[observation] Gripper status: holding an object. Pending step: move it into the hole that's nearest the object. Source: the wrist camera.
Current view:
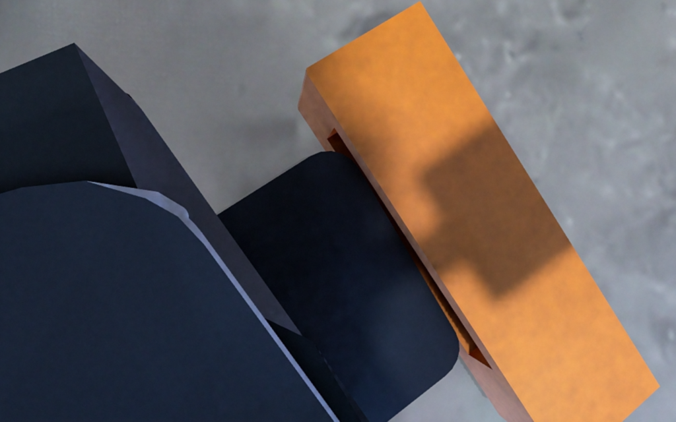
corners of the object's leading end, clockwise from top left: (339, 154), (349, 152), (463, 344), (445, 331)
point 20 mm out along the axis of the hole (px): (352, 289)
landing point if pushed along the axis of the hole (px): (403, 250)
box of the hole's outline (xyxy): [326, 127, 492, 370]
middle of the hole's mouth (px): (406, 250)
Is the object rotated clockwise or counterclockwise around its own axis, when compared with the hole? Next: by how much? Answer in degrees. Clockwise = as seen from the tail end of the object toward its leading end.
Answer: 9° clockwise
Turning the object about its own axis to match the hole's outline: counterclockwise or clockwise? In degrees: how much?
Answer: 9° counterclockwise
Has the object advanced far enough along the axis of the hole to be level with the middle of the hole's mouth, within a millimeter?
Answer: yes
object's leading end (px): (402, 251)
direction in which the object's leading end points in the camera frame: [0.82, -0.55, 0.16]
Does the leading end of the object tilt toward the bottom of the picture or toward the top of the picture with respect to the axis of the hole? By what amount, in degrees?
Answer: 1° down
